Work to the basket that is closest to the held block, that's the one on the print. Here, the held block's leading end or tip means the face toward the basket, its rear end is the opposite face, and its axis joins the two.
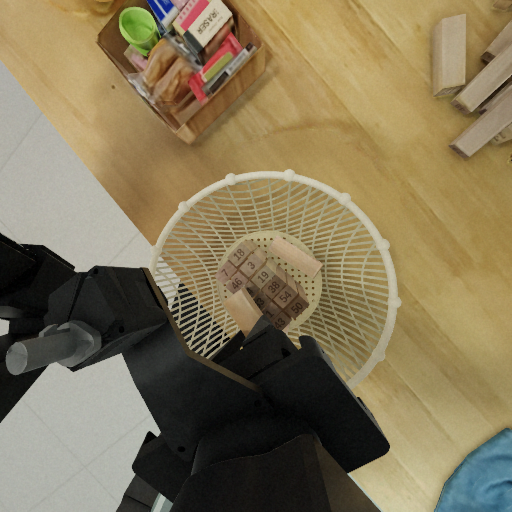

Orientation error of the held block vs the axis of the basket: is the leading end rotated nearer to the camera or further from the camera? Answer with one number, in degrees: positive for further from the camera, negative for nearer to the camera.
6

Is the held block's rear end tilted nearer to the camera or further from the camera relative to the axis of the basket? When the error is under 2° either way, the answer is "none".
Nearer

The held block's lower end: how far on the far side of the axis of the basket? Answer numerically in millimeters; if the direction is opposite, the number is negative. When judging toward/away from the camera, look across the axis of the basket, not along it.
19

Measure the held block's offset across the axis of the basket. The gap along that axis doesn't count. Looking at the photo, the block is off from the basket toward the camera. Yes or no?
No

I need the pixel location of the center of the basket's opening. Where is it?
(263, 301)

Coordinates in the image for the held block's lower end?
(255, 321)

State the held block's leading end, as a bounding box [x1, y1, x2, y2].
[226, 286, 284, 357]

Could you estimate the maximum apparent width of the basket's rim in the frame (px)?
244 px

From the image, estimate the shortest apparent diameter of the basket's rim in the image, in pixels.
233 px

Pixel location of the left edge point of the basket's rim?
(151, 269)

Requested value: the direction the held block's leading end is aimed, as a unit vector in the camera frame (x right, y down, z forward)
[0.17, 0.00, 0.98]

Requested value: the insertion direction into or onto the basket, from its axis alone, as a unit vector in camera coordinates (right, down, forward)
[0.12, -0.12, 0.99]

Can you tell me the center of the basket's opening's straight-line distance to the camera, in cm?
20.4 cm

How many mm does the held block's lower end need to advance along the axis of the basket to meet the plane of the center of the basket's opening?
Hard to tell at this size: roughly 1 to 22 mm. A closer look would settle it.

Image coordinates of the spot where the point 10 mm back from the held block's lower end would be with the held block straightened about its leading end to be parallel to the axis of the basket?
(253, 326)

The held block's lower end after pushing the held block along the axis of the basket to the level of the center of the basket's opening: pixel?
(255, 318)

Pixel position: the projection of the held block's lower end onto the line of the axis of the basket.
(262, 304)
